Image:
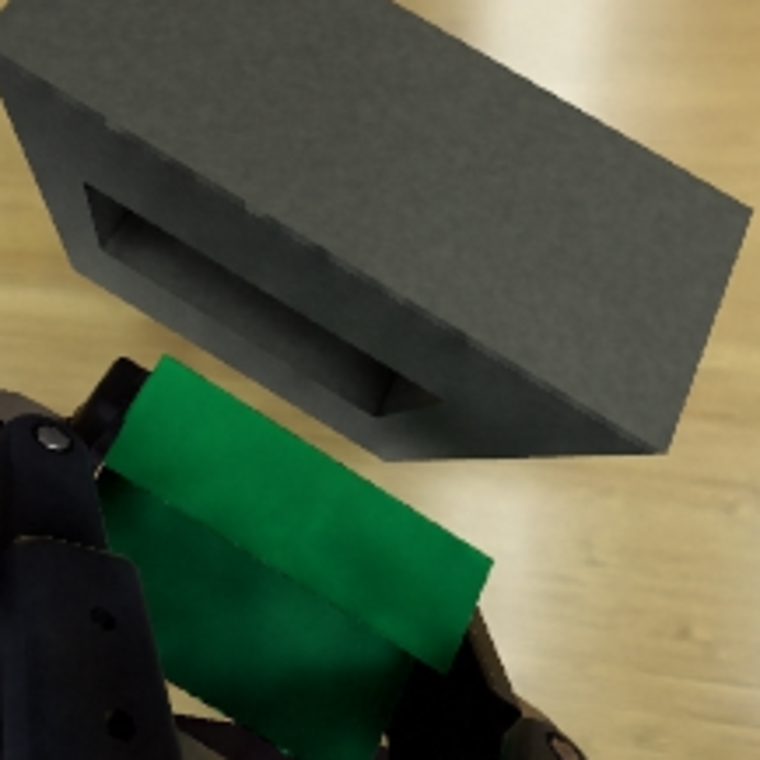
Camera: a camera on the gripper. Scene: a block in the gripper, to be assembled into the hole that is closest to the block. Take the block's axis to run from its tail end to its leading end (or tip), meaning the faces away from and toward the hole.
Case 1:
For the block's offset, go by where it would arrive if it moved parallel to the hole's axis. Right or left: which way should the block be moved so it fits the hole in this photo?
left
